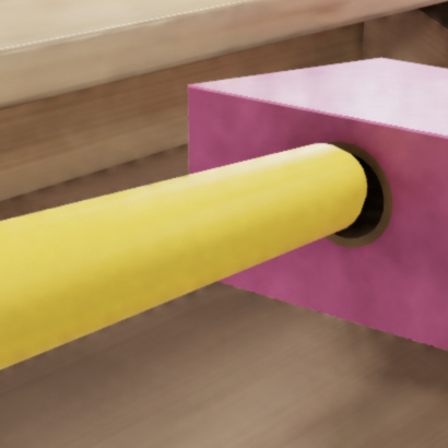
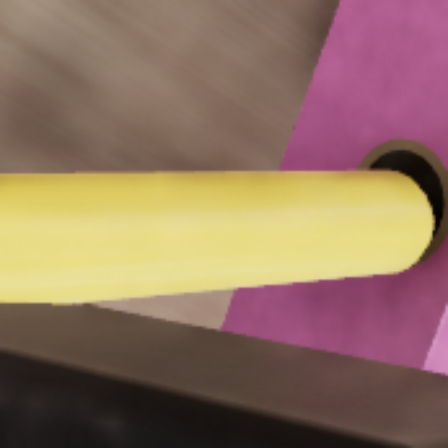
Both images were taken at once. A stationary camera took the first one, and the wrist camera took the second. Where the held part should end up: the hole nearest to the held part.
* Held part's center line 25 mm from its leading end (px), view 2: [298, 228]
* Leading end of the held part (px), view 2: [400, 221]
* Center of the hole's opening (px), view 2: [400, 202]
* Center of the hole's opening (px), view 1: [345, 195]
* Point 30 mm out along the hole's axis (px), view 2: [276, 206]
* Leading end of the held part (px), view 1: [337, 182]

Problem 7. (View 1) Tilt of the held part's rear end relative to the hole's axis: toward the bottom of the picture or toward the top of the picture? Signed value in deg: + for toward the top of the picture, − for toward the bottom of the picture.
1

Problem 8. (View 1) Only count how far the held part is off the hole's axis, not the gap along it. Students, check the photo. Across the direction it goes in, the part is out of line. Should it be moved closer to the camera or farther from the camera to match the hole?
Farther

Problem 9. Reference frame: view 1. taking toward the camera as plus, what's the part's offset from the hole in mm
+2.7 mm
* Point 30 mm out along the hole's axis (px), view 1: [210, 245]
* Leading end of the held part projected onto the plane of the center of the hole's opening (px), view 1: [352, 177]
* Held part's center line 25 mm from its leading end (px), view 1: [224, 220]
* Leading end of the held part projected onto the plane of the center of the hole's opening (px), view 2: [414, 220]

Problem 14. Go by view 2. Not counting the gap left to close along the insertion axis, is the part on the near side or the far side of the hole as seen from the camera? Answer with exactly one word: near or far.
near

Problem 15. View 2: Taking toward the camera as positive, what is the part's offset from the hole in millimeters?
2.4 mm

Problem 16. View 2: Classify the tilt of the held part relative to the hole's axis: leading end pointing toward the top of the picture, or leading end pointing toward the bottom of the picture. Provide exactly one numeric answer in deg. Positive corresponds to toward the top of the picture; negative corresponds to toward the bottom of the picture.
1
